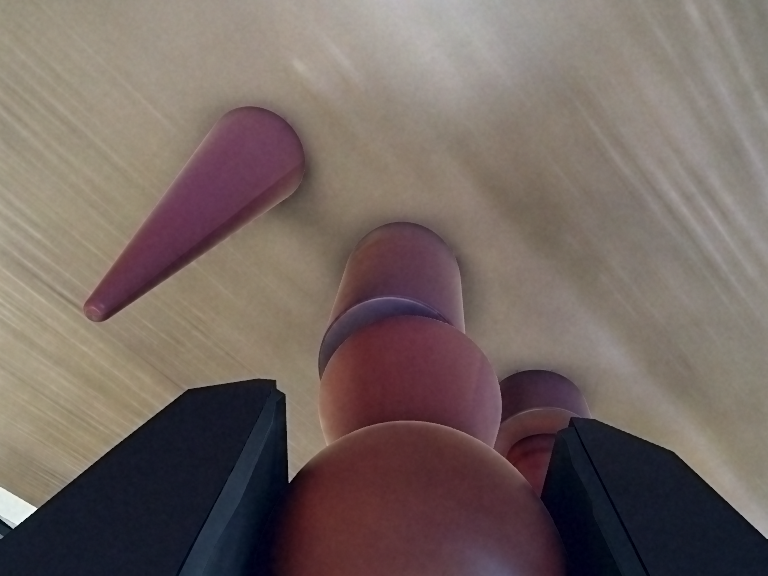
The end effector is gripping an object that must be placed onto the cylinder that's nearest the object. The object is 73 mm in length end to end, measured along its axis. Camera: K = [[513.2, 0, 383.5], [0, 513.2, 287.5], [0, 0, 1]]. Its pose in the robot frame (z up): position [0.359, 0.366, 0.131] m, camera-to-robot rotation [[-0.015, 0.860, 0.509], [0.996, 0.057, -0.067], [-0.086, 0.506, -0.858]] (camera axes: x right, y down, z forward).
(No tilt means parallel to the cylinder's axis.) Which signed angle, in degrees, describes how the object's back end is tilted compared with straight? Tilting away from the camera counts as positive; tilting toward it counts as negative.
-25°

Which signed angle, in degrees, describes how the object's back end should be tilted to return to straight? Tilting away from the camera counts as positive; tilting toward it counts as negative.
+25°

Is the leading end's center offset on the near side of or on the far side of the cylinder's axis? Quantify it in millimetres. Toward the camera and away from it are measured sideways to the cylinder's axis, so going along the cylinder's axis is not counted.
0.4 mm to the near side

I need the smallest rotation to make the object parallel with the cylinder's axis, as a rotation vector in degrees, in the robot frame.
[0, 25, 0]

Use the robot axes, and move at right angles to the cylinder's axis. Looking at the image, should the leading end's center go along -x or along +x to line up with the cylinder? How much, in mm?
0.3 mm +x

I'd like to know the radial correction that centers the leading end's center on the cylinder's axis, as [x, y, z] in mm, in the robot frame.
[0.3, -4.3, 0.0]
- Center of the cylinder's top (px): (392, 375)
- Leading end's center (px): (408, 405)
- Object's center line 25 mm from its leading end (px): (406, 454)
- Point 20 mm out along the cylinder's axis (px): (384, 441)
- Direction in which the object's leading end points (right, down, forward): [0.07, -0.09, 0.99]
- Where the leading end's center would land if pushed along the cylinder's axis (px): (410, 375)
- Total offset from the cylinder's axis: 4.3 mm
